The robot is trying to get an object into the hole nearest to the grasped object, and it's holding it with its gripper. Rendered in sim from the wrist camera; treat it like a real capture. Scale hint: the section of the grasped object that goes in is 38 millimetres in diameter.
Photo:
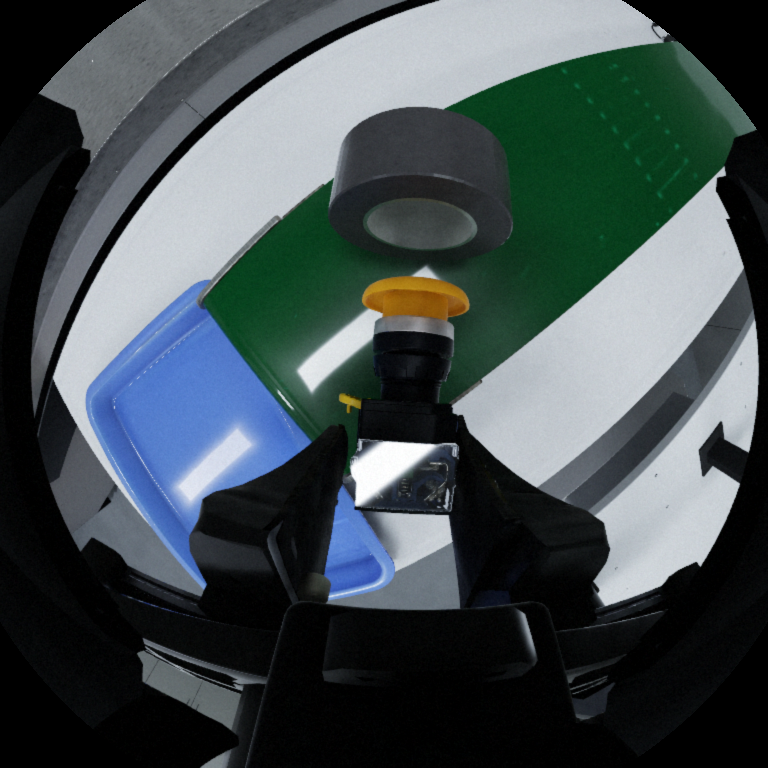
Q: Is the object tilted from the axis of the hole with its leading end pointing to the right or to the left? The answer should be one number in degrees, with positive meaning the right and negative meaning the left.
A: -1

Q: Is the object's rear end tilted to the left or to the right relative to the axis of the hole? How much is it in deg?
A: Right, 1°

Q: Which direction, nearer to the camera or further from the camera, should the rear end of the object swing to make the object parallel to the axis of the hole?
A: Further

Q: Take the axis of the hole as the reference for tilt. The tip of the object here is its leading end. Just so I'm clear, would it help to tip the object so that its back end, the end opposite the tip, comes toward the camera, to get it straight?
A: No

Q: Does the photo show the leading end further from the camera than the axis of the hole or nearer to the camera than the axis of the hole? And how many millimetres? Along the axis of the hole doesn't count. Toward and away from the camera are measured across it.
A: Further, 4 mm

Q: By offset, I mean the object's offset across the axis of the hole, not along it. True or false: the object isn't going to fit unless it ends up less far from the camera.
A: True

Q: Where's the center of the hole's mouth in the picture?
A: [419, 228]

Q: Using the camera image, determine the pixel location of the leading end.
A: [416, 290]

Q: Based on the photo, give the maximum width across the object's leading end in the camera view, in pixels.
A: 98 px

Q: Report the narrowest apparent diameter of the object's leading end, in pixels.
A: 32 px

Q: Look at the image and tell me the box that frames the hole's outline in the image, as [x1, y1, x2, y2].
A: [367, 200, 472, 248]

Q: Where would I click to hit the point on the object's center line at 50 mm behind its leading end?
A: [407, 431]

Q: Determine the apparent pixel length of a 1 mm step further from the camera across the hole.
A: 1.2

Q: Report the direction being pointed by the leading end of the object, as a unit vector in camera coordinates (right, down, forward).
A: [0.07, -1.00, 0.03]

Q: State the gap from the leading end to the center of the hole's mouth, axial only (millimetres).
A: 24 mm

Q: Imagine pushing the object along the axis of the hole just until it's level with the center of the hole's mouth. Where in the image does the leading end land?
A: [419, 232]
